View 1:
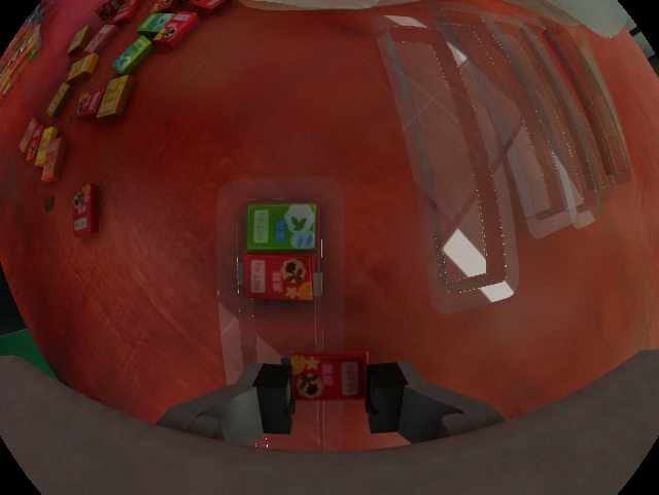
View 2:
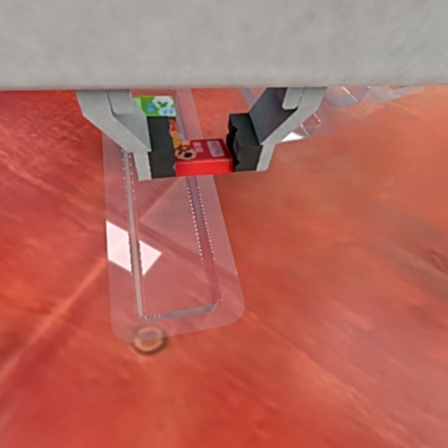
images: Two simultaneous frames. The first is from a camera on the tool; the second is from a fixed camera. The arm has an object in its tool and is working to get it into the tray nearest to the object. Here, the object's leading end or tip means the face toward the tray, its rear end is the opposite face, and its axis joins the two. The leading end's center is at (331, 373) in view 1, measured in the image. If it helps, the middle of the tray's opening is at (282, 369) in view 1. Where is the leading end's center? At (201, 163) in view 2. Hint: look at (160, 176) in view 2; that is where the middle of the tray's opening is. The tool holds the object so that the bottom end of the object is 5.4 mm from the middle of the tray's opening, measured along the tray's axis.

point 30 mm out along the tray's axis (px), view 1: (267, 416)
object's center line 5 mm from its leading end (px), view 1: (331, 378)
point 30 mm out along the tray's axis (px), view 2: (156, 117)
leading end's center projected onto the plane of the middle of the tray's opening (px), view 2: (201, 172)
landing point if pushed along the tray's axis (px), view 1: (330, 367)

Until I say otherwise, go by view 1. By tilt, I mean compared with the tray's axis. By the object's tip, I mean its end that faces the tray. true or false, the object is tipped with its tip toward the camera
false

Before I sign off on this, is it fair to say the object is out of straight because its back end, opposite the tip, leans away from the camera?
No

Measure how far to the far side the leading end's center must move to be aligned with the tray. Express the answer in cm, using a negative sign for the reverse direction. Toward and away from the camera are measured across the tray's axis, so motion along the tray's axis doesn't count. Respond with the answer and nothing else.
0.35

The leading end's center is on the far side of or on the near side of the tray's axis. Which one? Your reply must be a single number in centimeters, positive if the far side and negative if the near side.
-0.35

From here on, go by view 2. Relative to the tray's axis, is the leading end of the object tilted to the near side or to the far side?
near side

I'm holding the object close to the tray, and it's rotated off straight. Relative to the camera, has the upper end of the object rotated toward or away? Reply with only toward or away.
away
